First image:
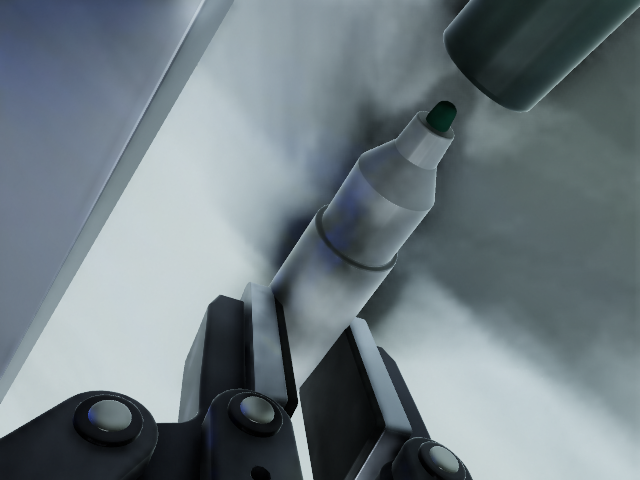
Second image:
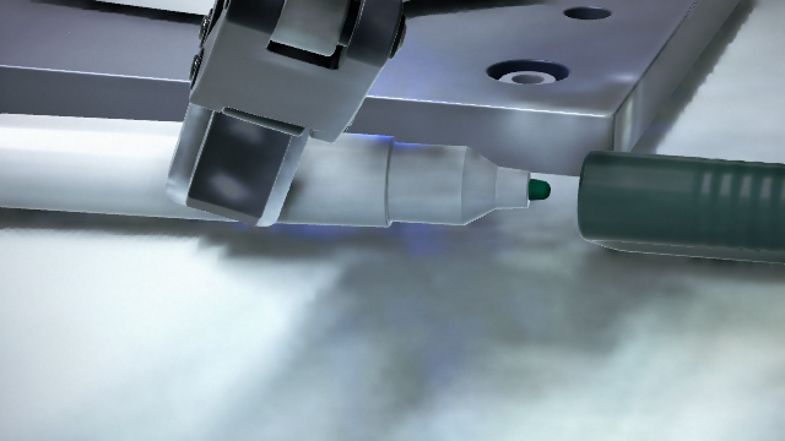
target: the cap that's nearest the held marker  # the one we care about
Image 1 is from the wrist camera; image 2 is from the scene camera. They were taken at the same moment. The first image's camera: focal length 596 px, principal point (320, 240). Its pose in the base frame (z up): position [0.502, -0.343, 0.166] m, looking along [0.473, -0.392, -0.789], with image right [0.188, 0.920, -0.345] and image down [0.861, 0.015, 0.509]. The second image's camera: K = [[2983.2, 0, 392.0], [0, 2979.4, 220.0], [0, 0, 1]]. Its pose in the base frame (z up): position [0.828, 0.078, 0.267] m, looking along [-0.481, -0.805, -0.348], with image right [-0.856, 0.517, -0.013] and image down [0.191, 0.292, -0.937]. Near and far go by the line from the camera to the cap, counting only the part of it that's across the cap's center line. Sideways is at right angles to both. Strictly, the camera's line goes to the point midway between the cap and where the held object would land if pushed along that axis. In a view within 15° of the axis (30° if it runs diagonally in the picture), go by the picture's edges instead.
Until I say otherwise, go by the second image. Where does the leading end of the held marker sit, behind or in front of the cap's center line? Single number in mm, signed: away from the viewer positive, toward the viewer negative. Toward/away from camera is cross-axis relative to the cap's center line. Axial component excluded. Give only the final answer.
0.4
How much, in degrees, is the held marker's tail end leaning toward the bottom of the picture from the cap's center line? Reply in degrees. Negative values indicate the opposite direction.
1
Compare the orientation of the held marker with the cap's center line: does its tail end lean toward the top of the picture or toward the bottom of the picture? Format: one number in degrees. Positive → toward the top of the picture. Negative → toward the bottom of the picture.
-1
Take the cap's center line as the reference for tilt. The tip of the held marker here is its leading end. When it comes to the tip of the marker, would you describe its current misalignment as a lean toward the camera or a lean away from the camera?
Away
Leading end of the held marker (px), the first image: (450, 103)
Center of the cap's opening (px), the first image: (485, 71)
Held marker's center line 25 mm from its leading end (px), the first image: (371, 216)
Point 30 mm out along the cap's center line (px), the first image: (366, 197)
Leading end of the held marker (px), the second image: (550, 190)
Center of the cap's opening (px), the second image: (586, 194)
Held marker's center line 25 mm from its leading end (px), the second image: (418, 183)
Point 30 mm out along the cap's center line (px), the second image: (431, 183)
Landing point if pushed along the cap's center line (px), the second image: (587, 193)
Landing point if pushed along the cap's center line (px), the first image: (483, 69)
